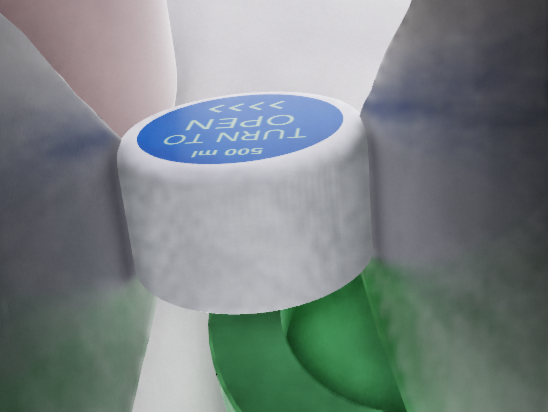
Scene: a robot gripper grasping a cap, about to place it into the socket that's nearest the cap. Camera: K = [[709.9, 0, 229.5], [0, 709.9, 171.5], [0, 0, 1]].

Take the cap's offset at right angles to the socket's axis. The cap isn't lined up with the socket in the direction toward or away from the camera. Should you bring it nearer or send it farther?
Farther
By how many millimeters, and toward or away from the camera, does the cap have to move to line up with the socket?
2.1 mm away from the camera.
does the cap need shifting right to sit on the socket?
yes
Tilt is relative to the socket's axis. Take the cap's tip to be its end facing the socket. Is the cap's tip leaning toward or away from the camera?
It's leaning toward the camera.
